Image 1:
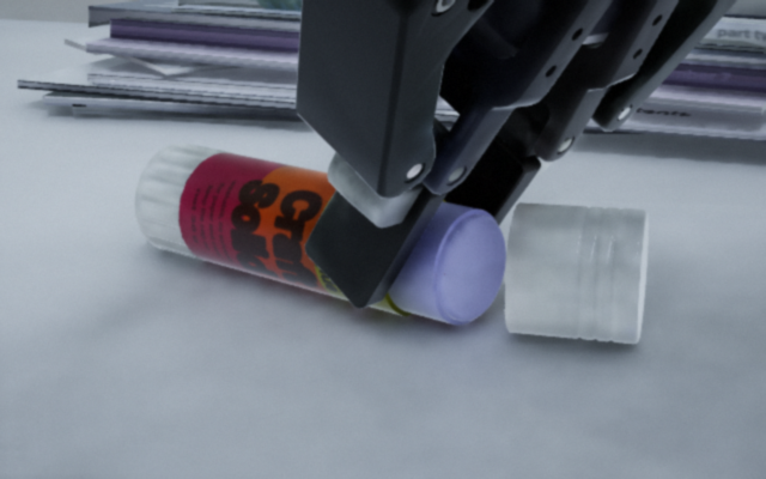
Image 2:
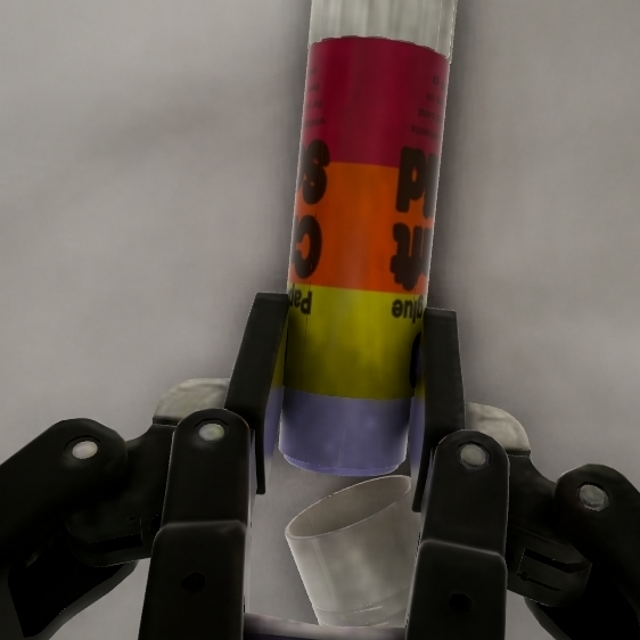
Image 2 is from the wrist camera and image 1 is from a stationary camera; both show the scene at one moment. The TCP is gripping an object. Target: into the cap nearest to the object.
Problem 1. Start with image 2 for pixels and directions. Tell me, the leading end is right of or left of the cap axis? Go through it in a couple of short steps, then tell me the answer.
Leading end at (341, 461), cap at (349, 505)
Gap along the axis ≈ 8.9 mm
Pushed straight in, it lands at (356, 500)
Its miss has a component of 8.3 px right
Scale that way ≈ 4.78 px/mm
Offset = 8.3 / 4.78 = 1.7 mm
Answer: Right
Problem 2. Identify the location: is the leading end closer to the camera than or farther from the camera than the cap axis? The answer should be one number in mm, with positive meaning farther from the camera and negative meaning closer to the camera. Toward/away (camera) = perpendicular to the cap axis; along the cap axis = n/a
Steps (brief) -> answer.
Image 2: leading end at (341, 461), cap at (349, 505)
Image 1: leading end at (476, 269), cap at (514, 267)
Let g be the gap along the axis, d the offset away from image 2's camera, and s the offset to the right in image 2
s ≈ 1.7 mm
In image 2 it looks 8.9 mm out along the axis: 0.96 g + 0.27 d = 8.9
In image 1 it looks 1.0 mm across the axis (down is positive): 0.98 d - 0.19 s = 1.0
Solving: g = 8.9 mm, d = 1.3 mm
Answer: +1.3
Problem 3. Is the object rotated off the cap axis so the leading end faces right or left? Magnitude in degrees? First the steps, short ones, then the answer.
Leading end at (341, 461)
50 mm back along its center line: (363, 225)
If it were straight, that would be at (255, 239)
The difference has a component of 105.2 px right
At about 4.8 px/mm, that's 105.2 / 4.8 = 21.9 mm
Its back end leans asin(21.9 / 50) = 26° that way, so its leading end points left
Answer: 26° left
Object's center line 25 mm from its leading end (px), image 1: (391, 248)
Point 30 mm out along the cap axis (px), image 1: (384, 257)
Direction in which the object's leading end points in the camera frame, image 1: [0.76, 0.18, -0.62]
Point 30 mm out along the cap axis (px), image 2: (297, 372)
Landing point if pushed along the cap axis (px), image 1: (515, 272)
